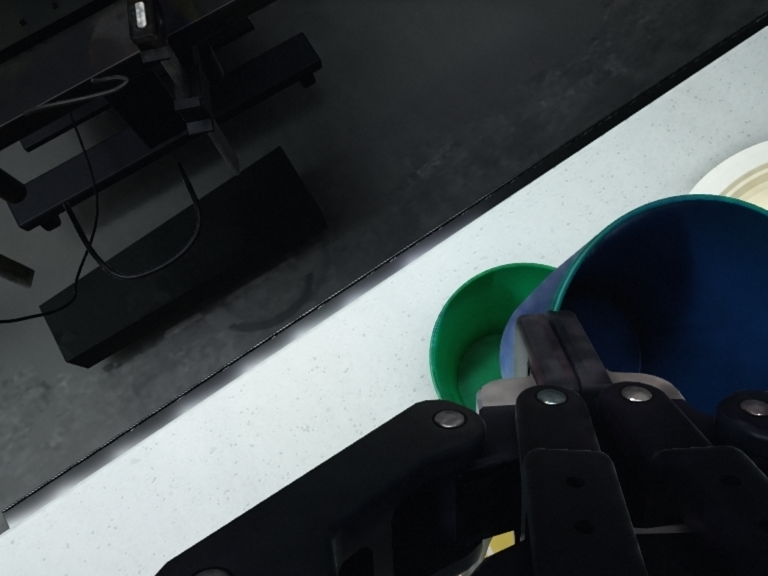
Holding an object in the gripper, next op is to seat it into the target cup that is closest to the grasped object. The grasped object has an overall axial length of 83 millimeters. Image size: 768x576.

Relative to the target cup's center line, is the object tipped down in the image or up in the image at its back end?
Down

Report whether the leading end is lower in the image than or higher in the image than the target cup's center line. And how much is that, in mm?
Lower, 6 mm

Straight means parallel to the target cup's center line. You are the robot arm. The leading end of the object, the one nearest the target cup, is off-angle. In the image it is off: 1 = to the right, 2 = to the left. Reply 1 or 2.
2

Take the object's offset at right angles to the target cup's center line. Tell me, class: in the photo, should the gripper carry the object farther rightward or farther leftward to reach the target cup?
It should carry it farther leftward.
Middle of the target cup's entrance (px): [527, 357]
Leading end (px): [571, 357]
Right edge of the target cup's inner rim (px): [624, 356]
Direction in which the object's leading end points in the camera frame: [-0.13, 0.08, 0.99]
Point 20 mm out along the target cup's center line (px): [536, 349]
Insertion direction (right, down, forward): [0.04, 0.24, 0.97]

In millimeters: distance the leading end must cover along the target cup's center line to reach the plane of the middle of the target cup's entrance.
Hard to tell when looking along the axis: about 14 to 44 mm. A look from the side would help.
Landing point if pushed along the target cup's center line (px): [550, 372]
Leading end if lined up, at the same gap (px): [545, 340]
